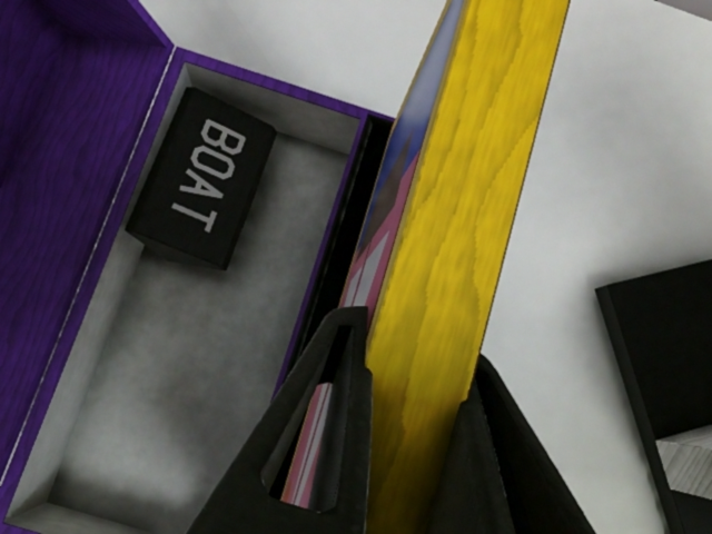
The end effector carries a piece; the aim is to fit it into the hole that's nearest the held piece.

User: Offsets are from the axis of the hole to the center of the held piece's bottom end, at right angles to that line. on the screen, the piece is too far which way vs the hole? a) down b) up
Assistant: a
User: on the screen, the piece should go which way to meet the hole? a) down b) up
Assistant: b
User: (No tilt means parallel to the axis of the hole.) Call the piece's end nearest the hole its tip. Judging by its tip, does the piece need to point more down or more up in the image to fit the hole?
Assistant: down
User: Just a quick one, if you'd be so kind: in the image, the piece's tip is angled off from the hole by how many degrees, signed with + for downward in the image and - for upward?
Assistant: -3°
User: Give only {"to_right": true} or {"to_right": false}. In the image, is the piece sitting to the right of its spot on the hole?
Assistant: {"to_right": true}
